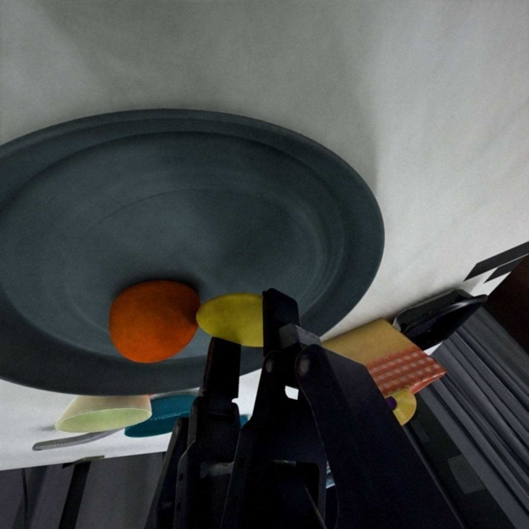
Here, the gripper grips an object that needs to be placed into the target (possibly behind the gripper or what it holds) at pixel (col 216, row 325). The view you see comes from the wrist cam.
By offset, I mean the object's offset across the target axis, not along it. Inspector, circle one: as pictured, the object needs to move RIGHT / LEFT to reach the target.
Left
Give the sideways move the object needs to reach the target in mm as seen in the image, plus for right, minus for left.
-23.7 mm
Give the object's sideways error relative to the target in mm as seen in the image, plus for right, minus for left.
+23.7 mm
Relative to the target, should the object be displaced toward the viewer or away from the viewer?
Away from the viewer
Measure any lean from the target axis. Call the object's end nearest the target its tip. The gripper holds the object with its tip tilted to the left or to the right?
The tip is tilted to the right.
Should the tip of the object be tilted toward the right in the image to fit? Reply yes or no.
no
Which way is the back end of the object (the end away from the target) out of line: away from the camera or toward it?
Toward it
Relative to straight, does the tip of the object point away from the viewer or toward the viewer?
away
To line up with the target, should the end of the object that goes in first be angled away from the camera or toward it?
toward
